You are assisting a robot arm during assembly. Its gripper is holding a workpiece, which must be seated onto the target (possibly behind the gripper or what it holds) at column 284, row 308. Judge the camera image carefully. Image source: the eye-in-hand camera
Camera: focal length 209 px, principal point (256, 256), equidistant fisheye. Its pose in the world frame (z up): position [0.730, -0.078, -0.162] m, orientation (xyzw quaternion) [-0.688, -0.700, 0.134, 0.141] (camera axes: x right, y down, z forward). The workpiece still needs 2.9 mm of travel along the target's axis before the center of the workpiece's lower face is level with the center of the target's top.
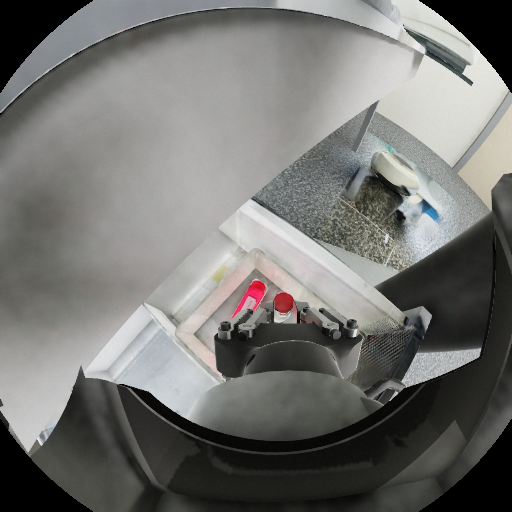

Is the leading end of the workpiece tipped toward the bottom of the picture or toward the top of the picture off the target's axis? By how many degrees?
3° up

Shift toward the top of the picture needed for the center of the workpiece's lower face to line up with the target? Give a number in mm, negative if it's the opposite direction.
-5

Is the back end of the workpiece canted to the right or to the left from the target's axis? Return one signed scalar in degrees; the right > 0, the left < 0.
-6

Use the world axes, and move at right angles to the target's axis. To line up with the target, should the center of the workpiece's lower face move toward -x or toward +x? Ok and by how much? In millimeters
5 mm +x

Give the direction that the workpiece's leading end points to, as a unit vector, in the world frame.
[-0.06, 0.11, -0.99]

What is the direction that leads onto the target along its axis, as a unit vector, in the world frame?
[0.00, 0.00, -1.00]

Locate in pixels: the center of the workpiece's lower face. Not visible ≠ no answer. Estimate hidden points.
(283, 303)

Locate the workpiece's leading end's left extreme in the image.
(272, 303)

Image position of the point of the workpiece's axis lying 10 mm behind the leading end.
(283, 302)

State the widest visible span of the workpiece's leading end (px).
20

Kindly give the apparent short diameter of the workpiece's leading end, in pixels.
20

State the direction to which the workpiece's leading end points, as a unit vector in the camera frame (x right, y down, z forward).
[0.09, 0.33, 0.94]

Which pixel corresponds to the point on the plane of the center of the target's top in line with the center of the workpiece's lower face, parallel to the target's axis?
(282, 304)

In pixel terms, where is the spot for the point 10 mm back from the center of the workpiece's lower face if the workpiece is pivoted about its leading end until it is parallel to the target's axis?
(284, 302)
